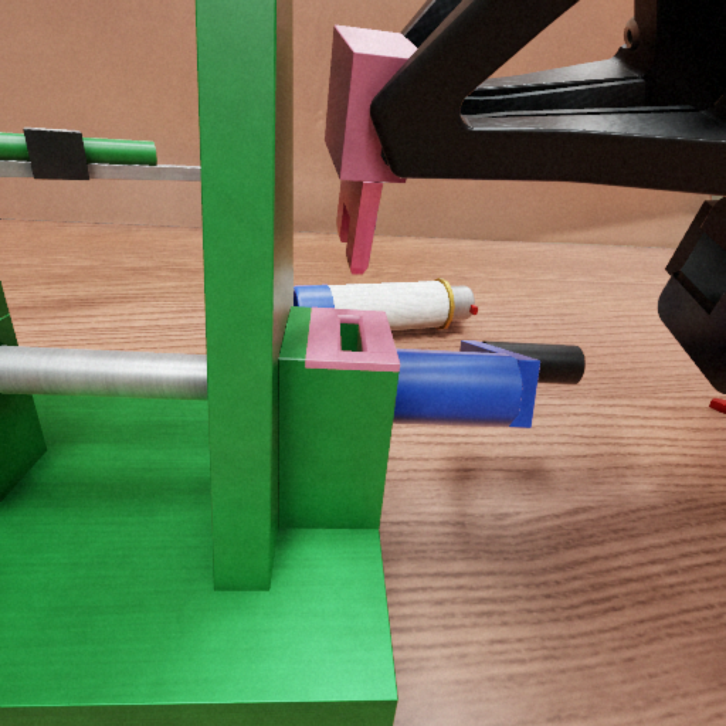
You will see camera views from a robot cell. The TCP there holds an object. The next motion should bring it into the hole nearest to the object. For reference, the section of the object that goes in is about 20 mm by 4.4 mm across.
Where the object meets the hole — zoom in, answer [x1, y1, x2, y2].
[100, 0, 540, 440]
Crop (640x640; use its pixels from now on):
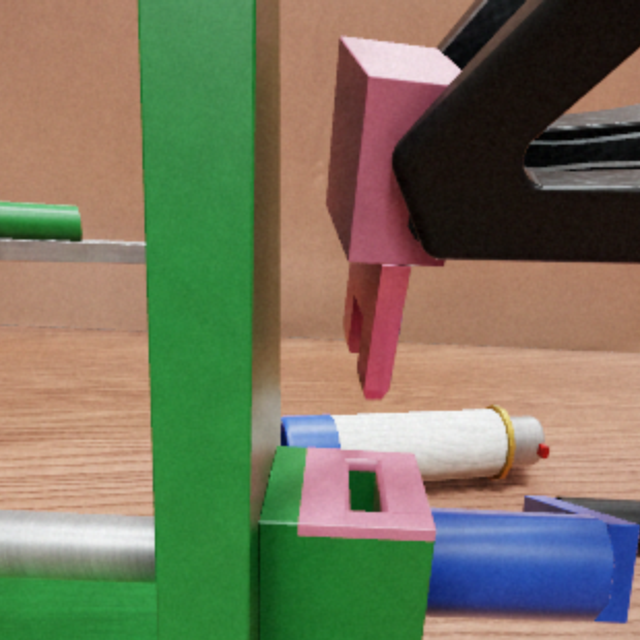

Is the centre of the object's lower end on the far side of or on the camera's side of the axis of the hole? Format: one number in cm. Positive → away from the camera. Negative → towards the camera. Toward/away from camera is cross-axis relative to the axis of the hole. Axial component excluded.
+1.32

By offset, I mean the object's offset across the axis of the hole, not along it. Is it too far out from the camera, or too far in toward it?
Too far out from the camera, 13.2 mm.

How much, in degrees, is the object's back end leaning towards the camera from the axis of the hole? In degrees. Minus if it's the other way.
+18

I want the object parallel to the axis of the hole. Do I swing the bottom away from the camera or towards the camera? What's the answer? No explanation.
towards

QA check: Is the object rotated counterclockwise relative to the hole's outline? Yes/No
Yes

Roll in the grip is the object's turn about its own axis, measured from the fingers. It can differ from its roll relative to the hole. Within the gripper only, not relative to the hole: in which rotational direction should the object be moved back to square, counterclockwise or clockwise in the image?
Clockwise

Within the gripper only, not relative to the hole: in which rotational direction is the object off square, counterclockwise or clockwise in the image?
Counterclockwise

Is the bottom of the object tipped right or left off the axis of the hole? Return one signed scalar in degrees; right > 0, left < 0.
-4

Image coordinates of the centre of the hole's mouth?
(364, 483)

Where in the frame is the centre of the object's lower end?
(363, 369)

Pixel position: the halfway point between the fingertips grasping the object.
(404, 180)

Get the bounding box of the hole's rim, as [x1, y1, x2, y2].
[346, 459, 385, 510]

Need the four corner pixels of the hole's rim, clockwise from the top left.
(346, 459), (378, 461), (385, 510), (348, 509)

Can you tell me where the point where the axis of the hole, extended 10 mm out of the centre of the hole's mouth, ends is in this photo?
(368, 424)

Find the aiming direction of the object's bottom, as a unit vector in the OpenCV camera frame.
[-0.14, 0.70, 0.70]

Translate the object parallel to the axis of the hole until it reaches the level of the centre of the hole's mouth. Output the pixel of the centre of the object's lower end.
(357, 454)

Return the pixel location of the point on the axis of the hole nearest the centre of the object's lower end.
(371, 390)
